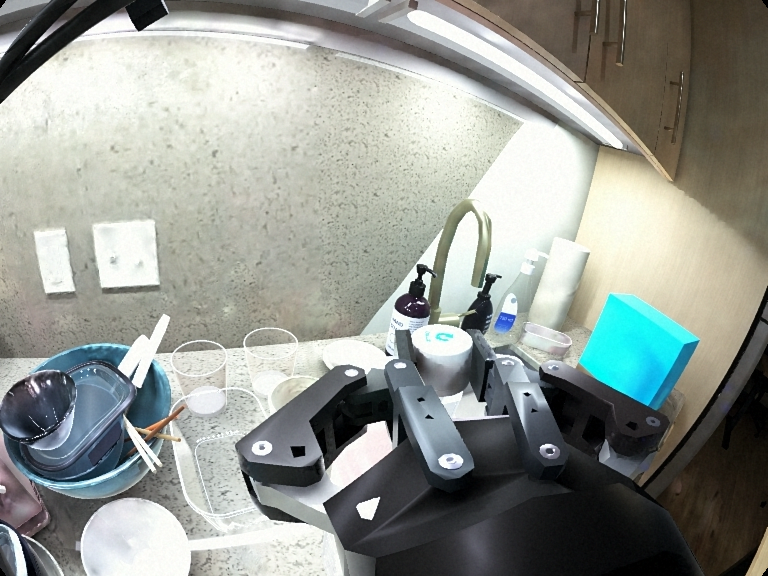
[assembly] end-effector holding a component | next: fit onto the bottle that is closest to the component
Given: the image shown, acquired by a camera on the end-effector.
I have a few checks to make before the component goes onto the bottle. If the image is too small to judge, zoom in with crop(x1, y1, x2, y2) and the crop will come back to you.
crop(360, 320, 480, 440)
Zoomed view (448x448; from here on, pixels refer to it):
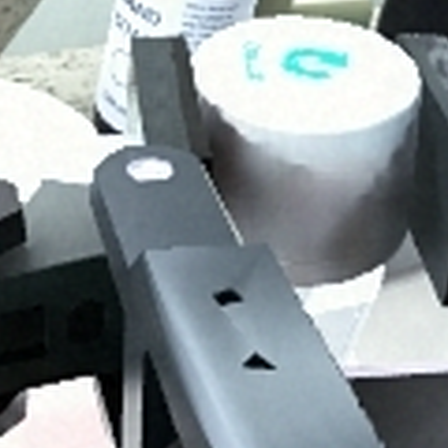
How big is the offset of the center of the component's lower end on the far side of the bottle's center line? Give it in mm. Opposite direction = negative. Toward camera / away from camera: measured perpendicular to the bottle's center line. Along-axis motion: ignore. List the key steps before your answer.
Lower end at [290, 214], bottle at [295, 246]
Gap along the axis ≈ 3.5 mm
Pushed straight on, it lands at [283, 233]
Its miss has a component of 8.4 px further from the camera
Scale that way ≈ 4.36 px/mm
Offset = 8.4 / 4.36 = 1.9 mm
So: 1.9
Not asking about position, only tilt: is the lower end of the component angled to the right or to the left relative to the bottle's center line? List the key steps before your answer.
Lower end at [290, 214]
20 mm back along its center line: [305, 89]
If it were straight, that would be at [329, 94]
The difference has a component of 25.2 px to the left
At about 7.71 px/mm, that's 25.2 / 7.71 = 3.3 mm
Its back end leans asin(3.3 / 20) = 9° that way, so its lower end points to the right
So: right
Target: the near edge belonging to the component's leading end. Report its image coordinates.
[264, 286]
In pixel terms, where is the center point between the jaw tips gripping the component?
[284, 101]
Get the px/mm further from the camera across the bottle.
4.4
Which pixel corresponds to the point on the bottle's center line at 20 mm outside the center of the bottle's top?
[336, 129]
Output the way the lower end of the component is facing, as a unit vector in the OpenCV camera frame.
[-0.02, 0.93, 0.36]
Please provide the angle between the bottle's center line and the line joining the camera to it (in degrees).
53°
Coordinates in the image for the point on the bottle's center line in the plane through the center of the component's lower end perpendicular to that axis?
[302, 227]
